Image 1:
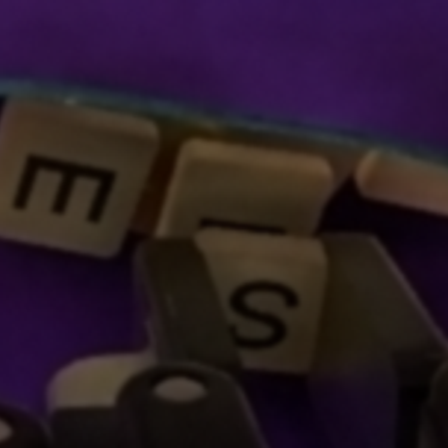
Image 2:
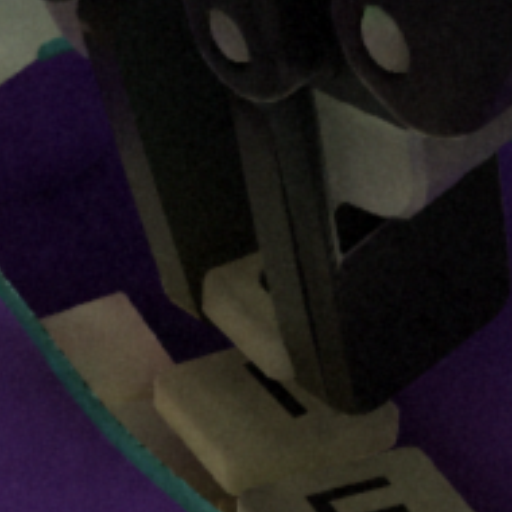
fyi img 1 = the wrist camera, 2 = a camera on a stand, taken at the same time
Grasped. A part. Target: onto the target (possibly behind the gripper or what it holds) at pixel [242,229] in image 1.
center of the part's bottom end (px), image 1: (253, 289)
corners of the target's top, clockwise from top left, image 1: (187, 156), (338, 177), (294, 296), (151, 278)
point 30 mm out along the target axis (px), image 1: (284, 398)
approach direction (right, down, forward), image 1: [-0.04, -0.58, 0.81]
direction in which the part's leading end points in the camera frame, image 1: [-0.04, -0.63, 0.78]
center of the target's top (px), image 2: (273, 387)
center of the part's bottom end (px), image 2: (312, 319)
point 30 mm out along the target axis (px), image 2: (282, 103)
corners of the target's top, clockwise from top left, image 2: (148, 368), (311, 317), (407, 407), (232, 463)
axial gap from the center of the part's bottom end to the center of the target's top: 5 mm
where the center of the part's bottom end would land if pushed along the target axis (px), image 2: (310, 363)
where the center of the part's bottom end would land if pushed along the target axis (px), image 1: (246, 263)
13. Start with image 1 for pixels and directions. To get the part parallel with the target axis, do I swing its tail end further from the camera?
no
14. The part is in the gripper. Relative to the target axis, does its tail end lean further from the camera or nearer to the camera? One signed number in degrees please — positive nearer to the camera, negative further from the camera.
-3
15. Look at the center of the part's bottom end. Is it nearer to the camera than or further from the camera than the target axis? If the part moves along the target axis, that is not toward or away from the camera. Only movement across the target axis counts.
further
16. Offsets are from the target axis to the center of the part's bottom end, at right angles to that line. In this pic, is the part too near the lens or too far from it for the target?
Too far
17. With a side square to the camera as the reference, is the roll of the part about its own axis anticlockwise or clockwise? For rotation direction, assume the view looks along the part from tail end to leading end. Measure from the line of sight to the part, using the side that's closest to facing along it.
clockwise
